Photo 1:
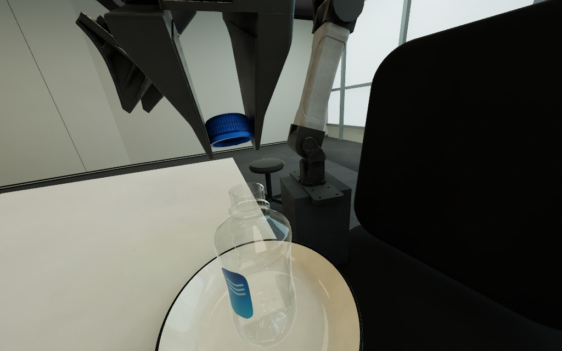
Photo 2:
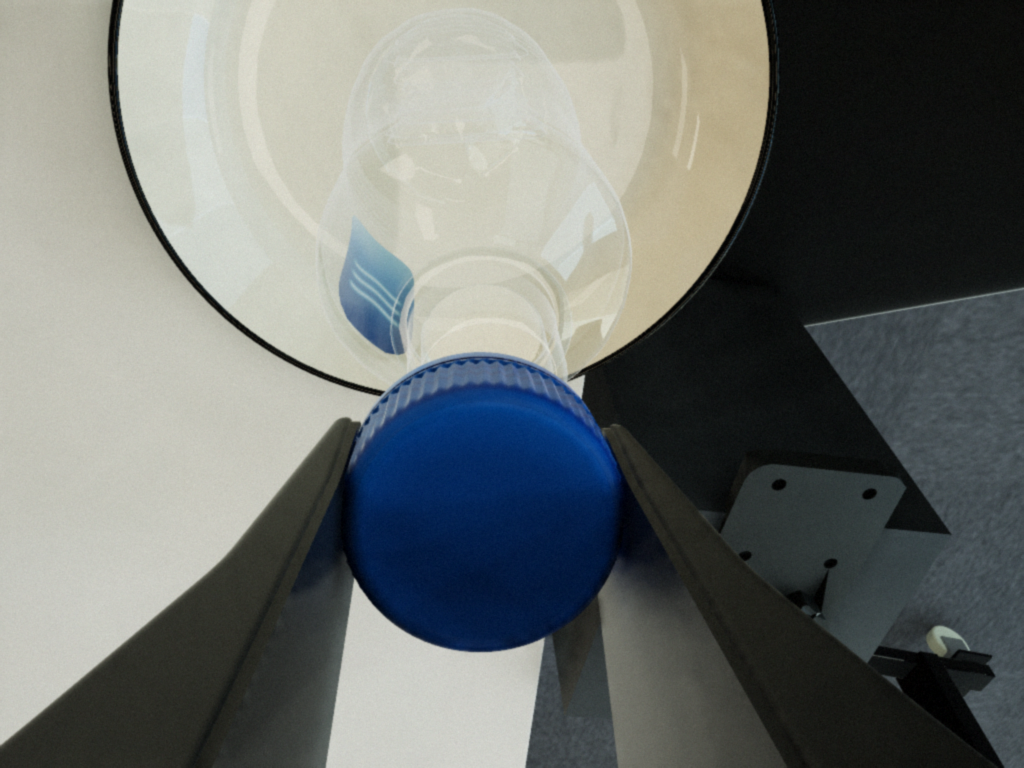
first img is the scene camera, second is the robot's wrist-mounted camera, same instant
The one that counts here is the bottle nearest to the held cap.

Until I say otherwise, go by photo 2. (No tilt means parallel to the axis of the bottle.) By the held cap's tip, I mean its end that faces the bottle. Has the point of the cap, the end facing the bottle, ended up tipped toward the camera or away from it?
Away from it

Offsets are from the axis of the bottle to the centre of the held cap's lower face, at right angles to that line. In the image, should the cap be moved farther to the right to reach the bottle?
Yes

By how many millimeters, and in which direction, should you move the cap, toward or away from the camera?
9.9 mm away from the camera
